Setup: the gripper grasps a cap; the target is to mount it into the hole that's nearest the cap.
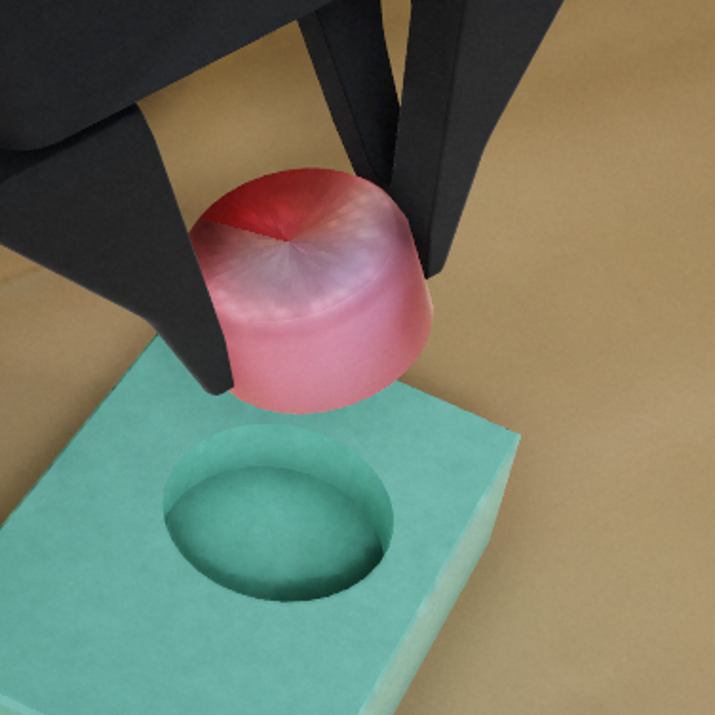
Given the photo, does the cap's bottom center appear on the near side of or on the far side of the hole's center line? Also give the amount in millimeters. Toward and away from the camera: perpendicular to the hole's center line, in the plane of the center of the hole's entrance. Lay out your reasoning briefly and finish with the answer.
Bottom at (319, 327), hole at (279, 509)
Gap along the axis ≈ 28.5 mm
Pushed straight in, it lands at (297, 456)
Its miss has a component of 54.9 px to the far side
Scale that way ≈ 5.11 px/mm
Offset = 54.9 / 5.11 = 10.7 mm
Answer: far side, 10.7 mm
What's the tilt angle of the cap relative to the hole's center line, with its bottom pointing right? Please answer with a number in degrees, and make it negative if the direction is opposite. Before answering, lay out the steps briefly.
Bottom at (319, 327)
10 mm back along its center line: (302, 277)
If it were straight, that would be at (328, 276)
The difference has a component of 25.4 px left
At about 7.36 px/mm, that's 25.4 / 7.36 = 3.5 mm
Its tail end leans asin(3.5 / 10) = 20° that way, so its bottom points right
Answer: 20
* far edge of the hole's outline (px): (294, 424)
